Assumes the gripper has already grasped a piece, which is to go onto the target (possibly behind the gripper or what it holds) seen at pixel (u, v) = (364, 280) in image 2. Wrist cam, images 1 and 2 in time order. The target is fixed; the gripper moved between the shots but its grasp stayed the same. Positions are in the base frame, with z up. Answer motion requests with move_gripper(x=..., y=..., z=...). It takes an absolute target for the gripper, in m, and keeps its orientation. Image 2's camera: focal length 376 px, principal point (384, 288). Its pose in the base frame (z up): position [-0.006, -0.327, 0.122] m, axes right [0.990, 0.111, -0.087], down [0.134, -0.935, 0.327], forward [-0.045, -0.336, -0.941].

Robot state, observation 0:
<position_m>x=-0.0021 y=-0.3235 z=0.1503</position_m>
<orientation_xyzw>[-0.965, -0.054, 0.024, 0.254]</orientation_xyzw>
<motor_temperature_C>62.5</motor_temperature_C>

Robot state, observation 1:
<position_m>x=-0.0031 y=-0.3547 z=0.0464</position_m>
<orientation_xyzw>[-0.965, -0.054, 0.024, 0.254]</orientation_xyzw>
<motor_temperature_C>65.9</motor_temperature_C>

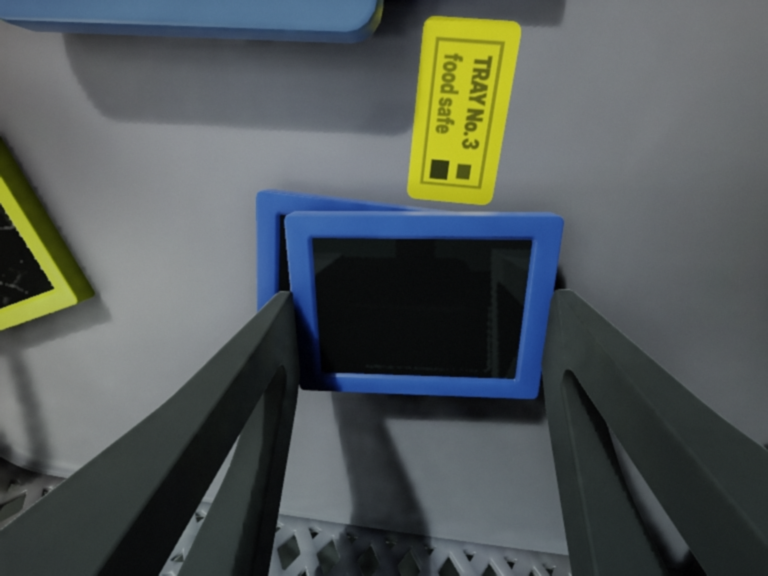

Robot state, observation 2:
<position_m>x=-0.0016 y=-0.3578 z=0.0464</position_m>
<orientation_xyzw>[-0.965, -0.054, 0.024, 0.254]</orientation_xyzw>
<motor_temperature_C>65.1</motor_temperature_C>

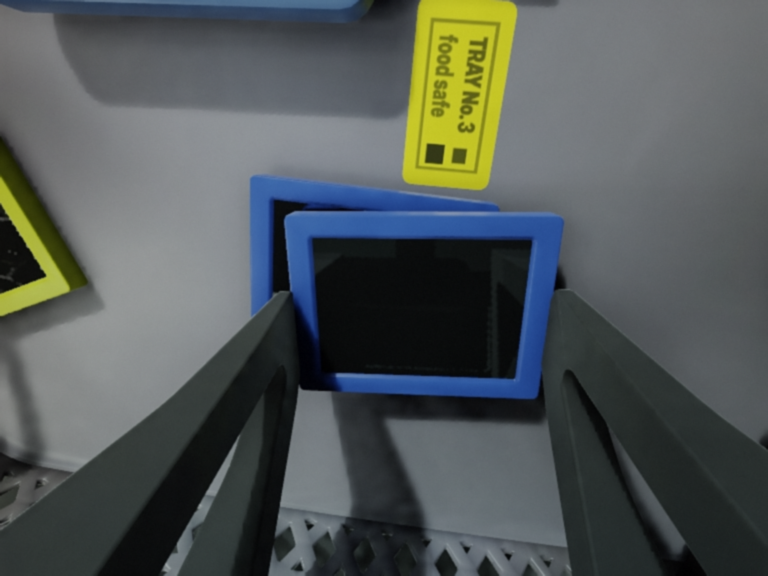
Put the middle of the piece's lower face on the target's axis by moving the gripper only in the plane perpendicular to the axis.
move_gripper(x=-0.0144, y=-0.3550, z=0.0464)
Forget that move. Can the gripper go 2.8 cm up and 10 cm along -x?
move_gripper(x=-0.1016, y=-0.3578, z=0.0744)
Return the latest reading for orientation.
[-0.965, -0.054, 0.024, 0.254]
